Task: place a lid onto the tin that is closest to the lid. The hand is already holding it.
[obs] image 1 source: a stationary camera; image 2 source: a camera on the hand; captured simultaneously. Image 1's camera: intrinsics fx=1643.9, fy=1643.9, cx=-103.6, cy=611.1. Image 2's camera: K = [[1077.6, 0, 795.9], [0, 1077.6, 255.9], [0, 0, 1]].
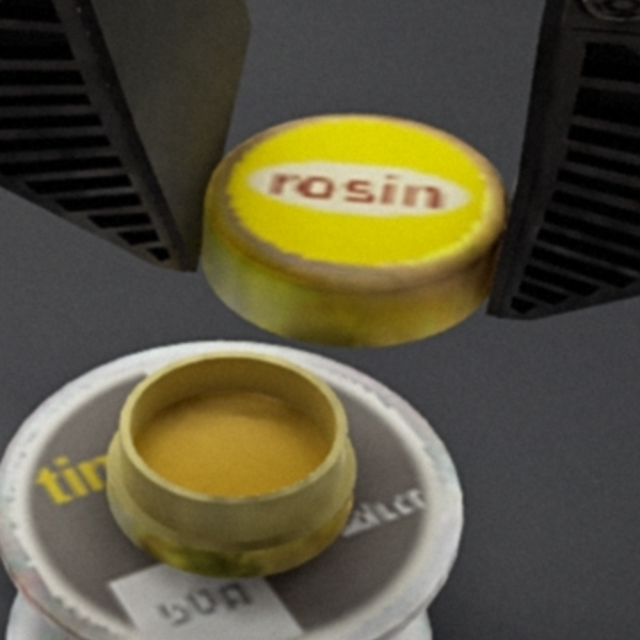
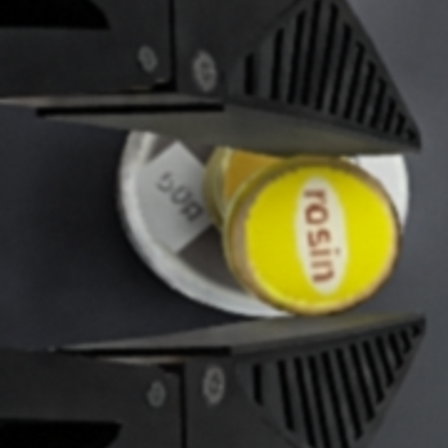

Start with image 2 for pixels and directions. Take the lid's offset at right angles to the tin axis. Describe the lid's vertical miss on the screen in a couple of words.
Too far down
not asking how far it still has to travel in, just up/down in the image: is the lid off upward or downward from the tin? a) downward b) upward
a
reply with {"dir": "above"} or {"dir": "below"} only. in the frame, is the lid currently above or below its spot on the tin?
{"dir": "below"}
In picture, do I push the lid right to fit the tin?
Yes
